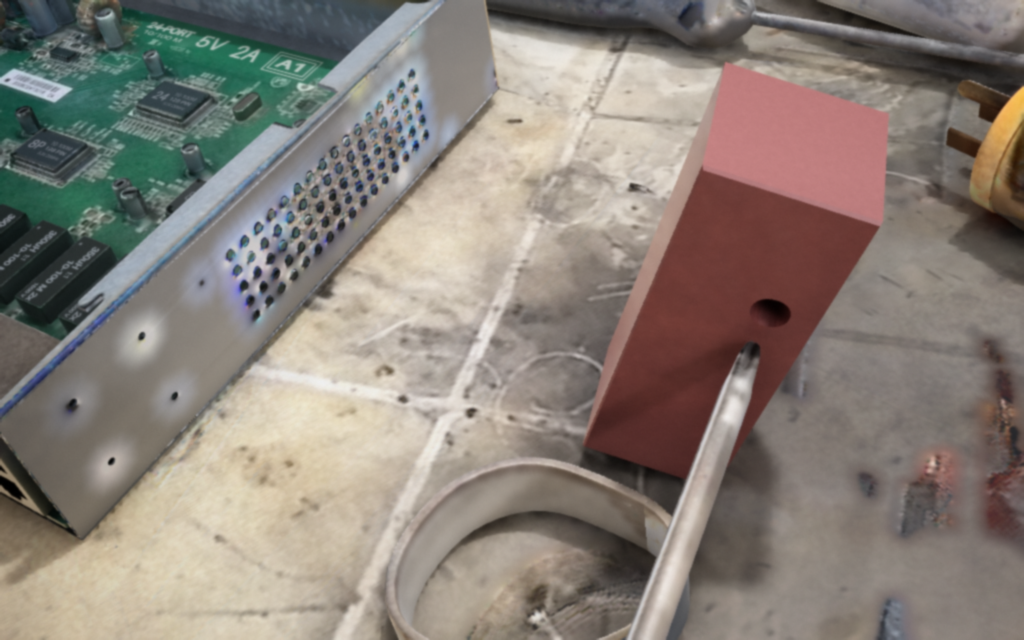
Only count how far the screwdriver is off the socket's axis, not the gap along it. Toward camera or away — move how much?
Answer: 7 mm toward the camera.
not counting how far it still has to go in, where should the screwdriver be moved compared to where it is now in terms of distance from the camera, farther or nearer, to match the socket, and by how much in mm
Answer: nearer, 7 mm
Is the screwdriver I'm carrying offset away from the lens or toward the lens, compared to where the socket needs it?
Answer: It's offset away from the lens.
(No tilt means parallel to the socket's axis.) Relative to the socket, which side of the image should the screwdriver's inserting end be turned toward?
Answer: Left
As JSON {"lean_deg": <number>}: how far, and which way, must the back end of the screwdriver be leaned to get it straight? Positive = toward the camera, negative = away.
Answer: {"lean_deg": -4}
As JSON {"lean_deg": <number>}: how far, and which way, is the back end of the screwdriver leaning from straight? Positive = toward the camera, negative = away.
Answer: {"lean_deg": 4}
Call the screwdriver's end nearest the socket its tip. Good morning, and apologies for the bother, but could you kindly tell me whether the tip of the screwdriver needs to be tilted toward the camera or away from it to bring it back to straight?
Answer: Toward
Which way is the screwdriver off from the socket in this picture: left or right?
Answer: left
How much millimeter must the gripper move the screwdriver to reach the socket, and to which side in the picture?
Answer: 2 mm to the right
